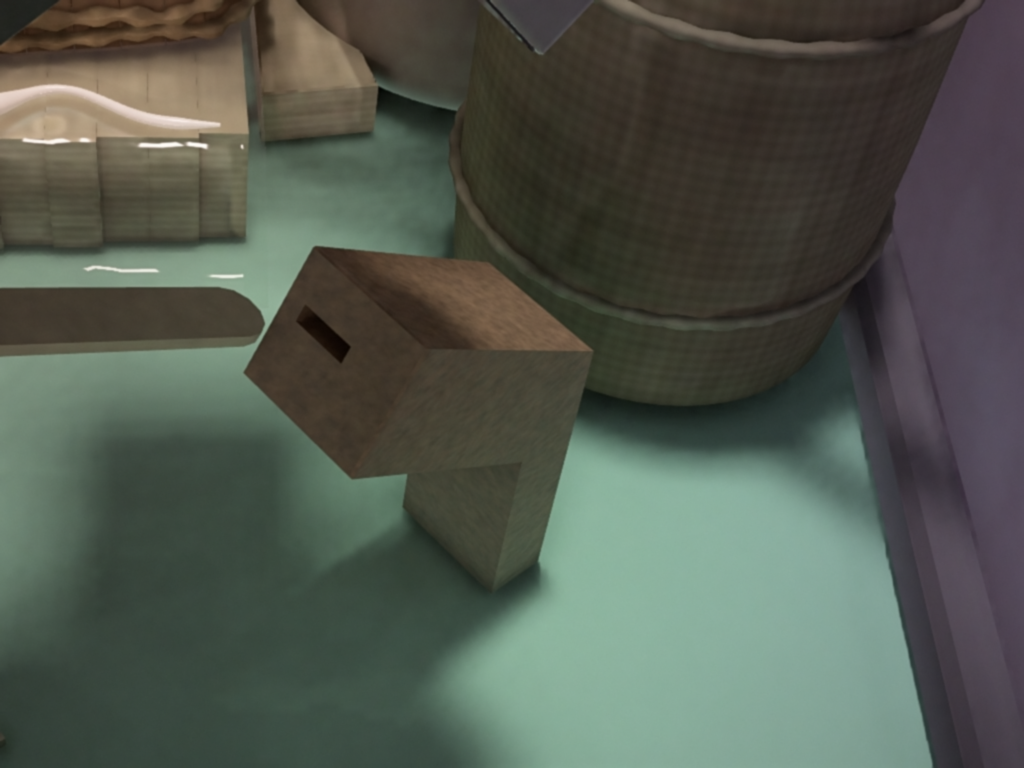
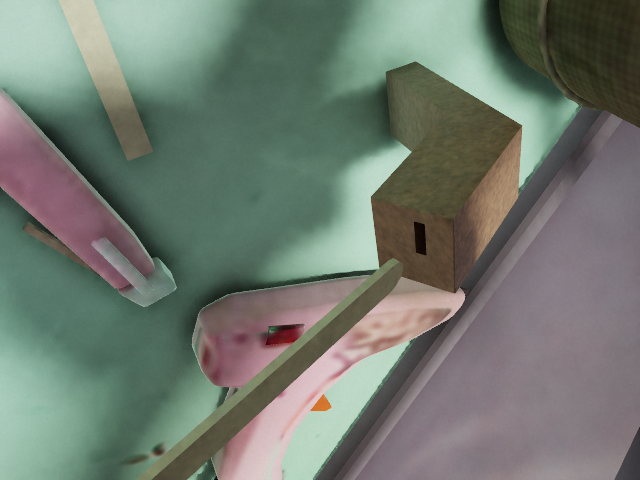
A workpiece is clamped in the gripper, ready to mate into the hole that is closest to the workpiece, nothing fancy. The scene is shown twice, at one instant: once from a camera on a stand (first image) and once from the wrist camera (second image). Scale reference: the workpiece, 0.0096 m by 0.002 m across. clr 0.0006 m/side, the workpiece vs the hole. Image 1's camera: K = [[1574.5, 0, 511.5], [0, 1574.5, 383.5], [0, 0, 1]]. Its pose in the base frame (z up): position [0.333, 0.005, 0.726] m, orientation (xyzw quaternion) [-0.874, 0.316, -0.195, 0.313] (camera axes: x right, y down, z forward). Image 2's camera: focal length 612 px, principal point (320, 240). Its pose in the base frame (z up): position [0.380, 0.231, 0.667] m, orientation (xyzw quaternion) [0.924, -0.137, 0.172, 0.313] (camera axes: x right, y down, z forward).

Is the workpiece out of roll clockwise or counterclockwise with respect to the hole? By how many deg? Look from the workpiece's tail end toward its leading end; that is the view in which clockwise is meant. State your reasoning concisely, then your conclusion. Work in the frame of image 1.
Across its leading end, its midline runs from (246, 299) to (268, 332)
Matched to the hole, that would run from (244, 302) to (270, 329)
So it's rolled about 10° clockwise
=> clockwise, 10°
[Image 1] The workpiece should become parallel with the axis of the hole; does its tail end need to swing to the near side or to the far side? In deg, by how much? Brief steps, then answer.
Leading end at (257, 315)
30 mm back along its center line: (74, 320)
If it were straight, that would be at (95, 310)
The difference has a component of 23.0 px to the far side
At about 5.59 px/mm, that's 23.0 / 5.59 = 4.1 mm
Its tail end leans asin(4.1 / 30) = 8° that way, so its leading end points to the near side
=> near side, 8°
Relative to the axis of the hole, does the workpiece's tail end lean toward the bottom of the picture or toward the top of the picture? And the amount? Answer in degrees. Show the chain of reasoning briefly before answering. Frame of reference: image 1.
Leading end at (257, 315)
30 mm back along its center line: (74, 320)
If it were straight, that would be at (95, 310)
The difference has a component of 10.6 px toward the bottom of the picture
At about 7.98 px/mm, that's 10.6 / 7.98 = 1.3 mm
Its tail end leans asin(1.3 / 30) = 2° that way, so its leading end points toward the top of the picture
=> down, 2°
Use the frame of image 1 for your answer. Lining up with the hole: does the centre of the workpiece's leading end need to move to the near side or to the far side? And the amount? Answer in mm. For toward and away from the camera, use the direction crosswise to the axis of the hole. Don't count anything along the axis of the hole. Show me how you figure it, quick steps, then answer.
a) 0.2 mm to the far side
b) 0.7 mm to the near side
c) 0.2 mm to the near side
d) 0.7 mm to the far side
Image 1: leading end at (257, 315), hole at (323, 333)
Image 2: leading end at (399, 267), hole at (420, 238)
Let g be the gap along the axis, d the offset away from image 1's camera, and s the offset downward in image 1
s ≈ -2.3 mm
In image 1 it looks 9.2 mm out along the axis: 0.63 g + 0.78 d + 0.01 s = 9.2
In image 2 it looks 8.6 mm out along the axis: 0.74 g - 0.29 d + 0.61 s = 8.6
Solving: g = 13.8 mm, d = 0.7 mm
=> b
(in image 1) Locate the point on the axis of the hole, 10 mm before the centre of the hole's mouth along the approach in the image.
(278, 332)
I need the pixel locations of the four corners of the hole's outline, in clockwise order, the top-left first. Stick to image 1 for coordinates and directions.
(305, 304), (351, 346), (341, 363), (295, 321)
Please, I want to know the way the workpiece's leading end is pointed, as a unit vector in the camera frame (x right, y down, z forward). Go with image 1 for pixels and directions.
[0.65, -0.05, 0.76]
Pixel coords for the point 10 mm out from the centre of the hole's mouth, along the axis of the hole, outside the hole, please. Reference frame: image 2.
(402, 262)
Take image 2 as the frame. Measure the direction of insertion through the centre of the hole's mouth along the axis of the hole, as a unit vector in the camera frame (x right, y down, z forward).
[0.55, -0.59, 0.59]
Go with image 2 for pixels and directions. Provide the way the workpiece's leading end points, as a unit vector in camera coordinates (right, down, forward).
[0.65, -0.49, 0.58]
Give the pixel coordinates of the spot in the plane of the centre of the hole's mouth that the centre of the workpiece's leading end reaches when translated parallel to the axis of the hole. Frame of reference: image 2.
(425, 234)
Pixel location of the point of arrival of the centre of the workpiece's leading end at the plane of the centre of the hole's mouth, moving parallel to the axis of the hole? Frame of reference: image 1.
(319, 318)
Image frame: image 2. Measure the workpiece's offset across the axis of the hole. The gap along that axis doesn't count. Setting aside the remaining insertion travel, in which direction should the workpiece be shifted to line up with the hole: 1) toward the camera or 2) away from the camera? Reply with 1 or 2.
2
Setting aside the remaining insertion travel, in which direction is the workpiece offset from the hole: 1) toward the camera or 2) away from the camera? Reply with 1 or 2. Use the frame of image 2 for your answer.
1
